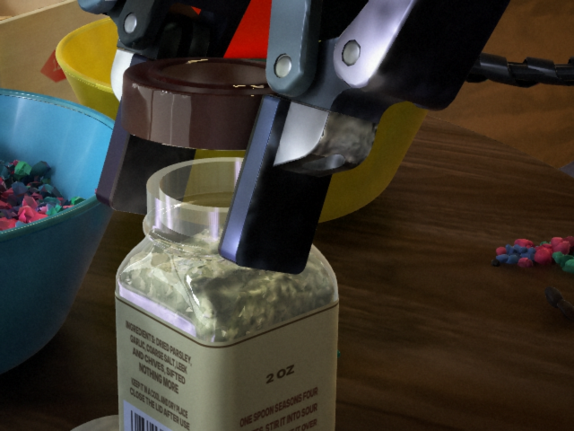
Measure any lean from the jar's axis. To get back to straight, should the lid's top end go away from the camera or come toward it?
Toward
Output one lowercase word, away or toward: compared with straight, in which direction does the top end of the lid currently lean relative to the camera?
away
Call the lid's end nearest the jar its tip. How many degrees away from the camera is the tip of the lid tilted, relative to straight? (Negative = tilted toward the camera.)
-4°
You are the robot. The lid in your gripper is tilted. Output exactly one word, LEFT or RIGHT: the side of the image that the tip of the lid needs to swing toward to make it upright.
RIGHT
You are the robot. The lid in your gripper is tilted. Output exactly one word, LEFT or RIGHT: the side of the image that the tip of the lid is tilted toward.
LEFT
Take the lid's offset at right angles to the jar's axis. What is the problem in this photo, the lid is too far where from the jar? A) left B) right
A
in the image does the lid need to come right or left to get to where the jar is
right
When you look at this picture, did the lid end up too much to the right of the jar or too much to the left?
left
